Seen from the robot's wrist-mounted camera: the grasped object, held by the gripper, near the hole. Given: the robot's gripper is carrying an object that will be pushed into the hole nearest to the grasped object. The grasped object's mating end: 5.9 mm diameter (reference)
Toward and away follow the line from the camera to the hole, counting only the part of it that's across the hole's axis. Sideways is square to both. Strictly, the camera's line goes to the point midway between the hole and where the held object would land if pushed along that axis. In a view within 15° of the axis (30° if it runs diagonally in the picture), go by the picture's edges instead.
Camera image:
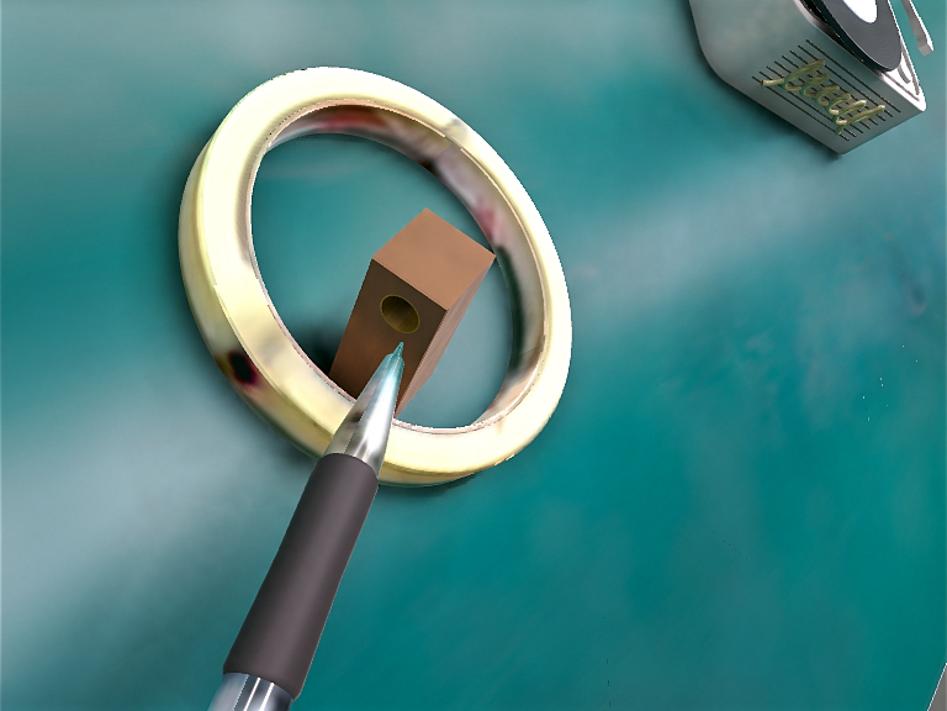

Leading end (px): (401, 343)
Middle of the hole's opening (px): (399, 314)
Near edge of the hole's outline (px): (409, 303)
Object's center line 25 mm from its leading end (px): (351, 465)
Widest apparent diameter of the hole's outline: 43 px
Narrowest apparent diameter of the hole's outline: 28 px
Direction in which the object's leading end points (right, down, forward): [0.23, -0.71, 0.67]
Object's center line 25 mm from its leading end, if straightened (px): (310, 443)
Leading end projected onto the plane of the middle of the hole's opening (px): (424, 318)
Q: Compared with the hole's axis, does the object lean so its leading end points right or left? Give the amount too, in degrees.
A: 15° left
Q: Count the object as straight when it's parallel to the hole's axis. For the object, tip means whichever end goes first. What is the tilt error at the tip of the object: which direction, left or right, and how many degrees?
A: Left, 15°
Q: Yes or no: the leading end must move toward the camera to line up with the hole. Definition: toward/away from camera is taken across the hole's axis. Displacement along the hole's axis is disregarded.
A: No
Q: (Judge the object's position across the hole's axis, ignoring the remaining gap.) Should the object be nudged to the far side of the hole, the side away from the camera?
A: Yes
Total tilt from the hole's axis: 15°
